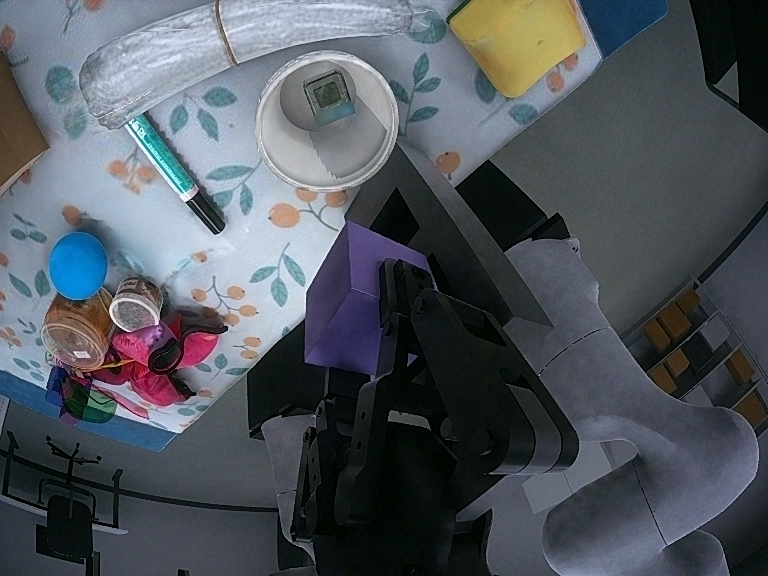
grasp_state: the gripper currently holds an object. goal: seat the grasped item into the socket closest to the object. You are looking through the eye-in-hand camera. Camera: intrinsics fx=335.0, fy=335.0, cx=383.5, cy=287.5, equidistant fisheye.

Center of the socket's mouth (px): x=419, y=318
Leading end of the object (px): x=412, y=316
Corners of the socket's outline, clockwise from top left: x=432, y=251, x=470, y=324, x=405, y=386, x=382, y=314
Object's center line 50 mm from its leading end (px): x=324, y=290
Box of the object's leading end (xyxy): [383, 254, 451, 379]
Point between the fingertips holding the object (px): x=372, y=315
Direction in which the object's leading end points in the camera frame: [0.86, 0.28, 0.41]
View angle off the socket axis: 51 deg
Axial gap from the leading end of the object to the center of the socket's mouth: 5.1 mm
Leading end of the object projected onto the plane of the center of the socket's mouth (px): x=419, y=318
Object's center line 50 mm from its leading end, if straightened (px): x=326, y=298
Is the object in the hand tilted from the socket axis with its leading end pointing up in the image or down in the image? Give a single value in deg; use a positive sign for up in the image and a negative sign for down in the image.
-4
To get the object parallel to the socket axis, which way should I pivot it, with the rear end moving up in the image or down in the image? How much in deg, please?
Down, 4 deg
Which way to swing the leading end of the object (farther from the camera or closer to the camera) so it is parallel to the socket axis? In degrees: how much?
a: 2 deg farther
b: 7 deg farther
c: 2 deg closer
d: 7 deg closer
b
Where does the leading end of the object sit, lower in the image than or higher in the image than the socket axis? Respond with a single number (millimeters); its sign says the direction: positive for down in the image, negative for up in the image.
-0.2
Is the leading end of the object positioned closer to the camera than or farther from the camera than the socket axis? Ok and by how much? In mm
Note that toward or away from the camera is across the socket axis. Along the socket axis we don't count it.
Farther, 0.3 mm
